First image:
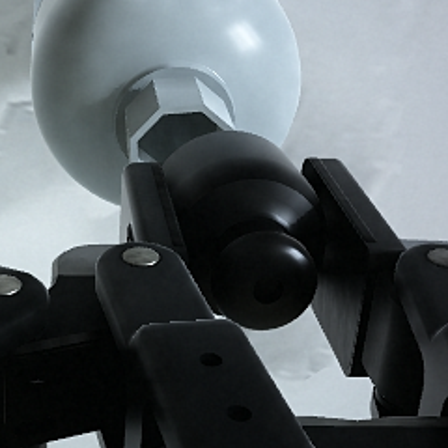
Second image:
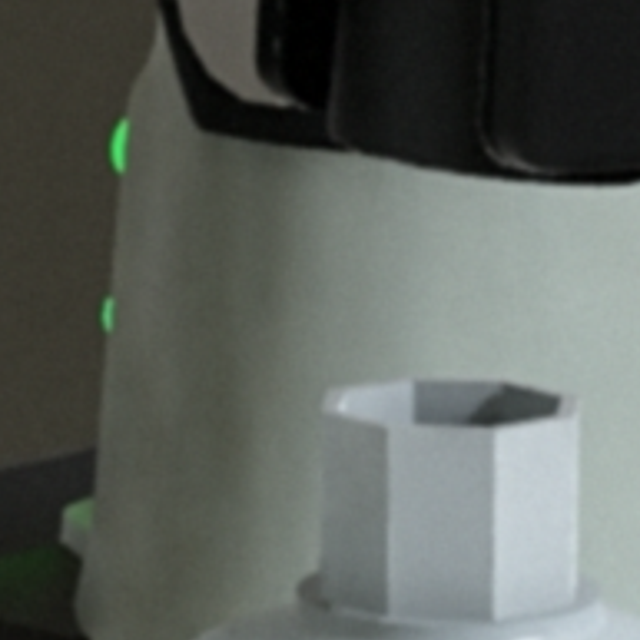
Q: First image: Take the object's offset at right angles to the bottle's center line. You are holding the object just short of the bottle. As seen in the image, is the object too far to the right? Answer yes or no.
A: Yes
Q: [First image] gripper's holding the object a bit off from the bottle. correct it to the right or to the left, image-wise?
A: to the left
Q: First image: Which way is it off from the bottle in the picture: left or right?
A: Right
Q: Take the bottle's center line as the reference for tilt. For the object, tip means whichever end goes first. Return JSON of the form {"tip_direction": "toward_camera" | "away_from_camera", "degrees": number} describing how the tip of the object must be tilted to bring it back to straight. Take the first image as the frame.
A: {"tip_direction": "toward_camera", "degrees": 6}
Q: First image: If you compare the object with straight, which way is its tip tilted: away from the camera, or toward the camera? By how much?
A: Away from the camera, 6 degrees
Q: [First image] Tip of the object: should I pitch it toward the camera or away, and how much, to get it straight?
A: Toward, 6°
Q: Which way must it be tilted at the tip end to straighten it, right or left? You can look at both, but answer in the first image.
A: right
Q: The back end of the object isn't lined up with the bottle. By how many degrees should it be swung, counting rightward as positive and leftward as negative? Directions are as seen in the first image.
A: -3°
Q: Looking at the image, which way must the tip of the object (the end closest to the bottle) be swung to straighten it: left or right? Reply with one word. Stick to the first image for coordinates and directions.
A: right
